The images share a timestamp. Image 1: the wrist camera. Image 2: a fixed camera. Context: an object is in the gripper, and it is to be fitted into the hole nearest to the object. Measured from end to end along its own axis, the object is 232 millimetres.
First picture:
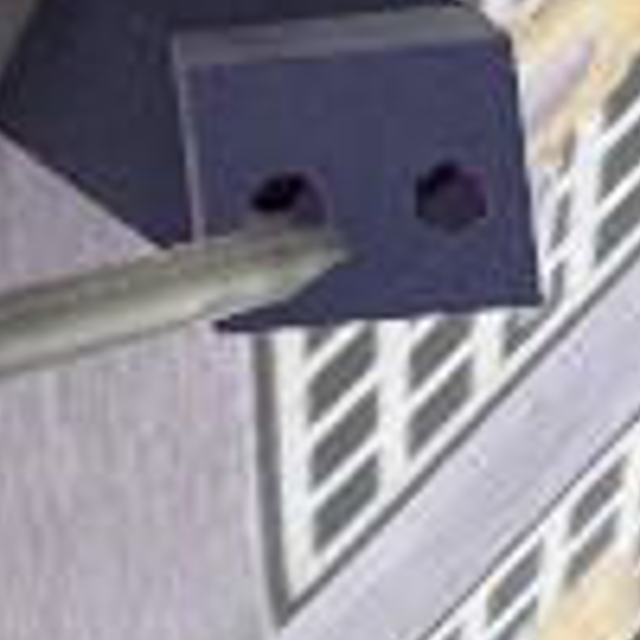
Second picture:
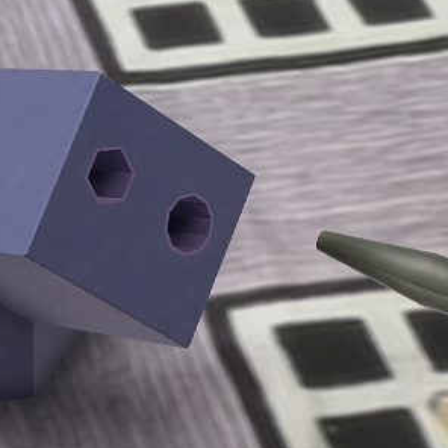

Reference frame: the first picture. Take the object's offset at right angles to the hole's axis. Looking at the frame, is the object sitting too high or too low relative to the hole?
Too high
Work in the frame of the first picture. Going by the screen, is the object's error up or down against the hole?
The error is up on the screen.
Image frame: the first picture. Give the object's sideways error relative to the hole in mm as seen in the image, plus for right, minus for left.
+2.1 mm
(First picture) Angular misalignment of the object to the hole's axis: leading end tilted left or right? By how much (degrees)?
25° right
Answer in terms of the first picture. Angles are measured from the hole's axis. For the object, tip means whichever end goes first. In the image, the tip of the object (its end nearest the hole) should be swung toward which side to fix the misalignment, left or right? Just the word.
left
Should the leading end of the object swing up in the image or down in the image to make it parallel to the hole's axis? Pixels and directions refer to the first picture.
up
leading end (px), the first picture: (334, 245)
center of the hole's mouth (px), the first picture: (287, 214)
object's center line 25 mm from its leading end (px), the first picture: (226, 272)
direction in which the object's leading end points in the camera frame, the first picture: [0.54, 0.02, 0.84]
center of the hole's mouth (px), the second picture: (189, 224)
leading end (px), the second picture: (320, 240)
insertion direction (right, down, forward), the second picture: [-0.65, -0.08, 0.75]
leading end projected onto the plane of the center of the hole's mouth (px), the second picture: (174, 224)
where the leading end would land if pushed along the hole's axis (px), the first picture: (310, 201)
